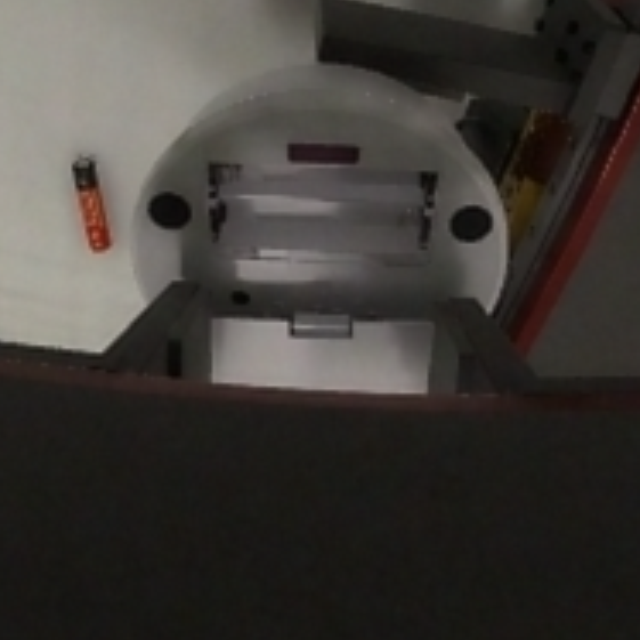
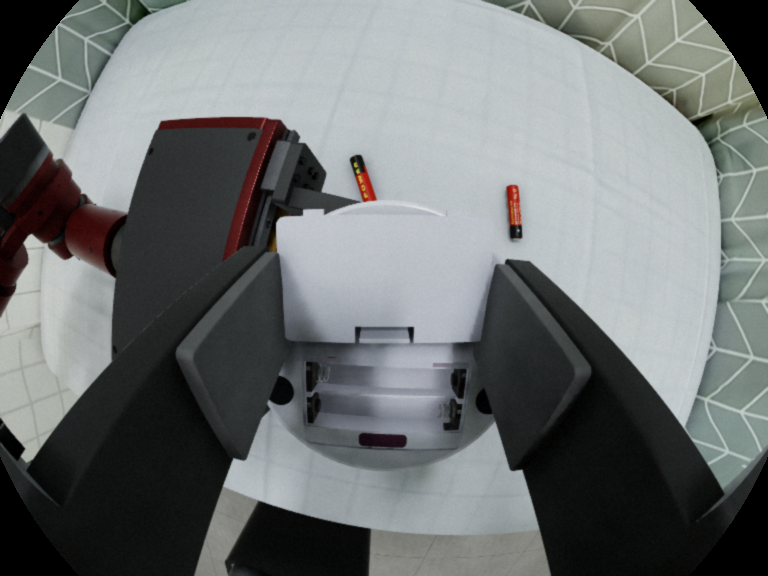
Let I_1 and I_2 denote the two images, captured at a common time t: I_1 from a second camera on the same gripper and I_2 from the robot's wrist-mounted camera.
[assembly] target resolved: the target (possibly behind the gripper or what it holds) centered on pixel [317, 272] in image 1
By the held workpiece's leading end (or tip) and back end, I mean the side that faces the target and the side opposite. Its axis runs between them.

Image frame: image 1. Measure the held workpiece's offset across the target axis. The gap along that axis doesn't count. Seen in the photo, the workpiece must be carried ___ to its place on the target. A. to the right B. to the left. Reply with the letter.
B

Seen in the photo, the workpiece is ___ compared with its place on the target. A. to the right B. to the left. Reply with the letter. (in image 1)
A

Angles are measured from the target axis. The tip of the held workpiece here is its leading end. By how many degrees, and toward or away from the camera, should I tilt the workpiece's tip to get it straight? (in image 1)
12 degrees, toward the camera.

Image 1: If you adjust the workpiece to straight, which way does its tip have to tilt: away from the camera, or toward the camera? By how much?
Toward the camera, 12 degrees

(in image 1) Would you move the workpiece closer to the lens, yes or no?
Yes

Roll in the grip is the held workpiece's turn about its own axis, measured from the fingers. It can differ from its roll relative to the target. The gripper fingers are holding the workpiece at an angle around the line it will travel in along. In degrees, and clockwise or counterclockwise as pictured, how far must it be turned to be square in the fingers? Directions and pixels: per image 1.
3 degrees, clockwise

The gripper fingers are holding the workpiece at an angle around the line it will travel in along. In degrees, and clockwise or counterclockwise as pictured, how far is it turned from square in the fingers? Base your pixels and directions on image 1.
3 degrees, counterclockwise

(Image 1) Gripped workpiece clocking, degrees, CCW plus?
+3°
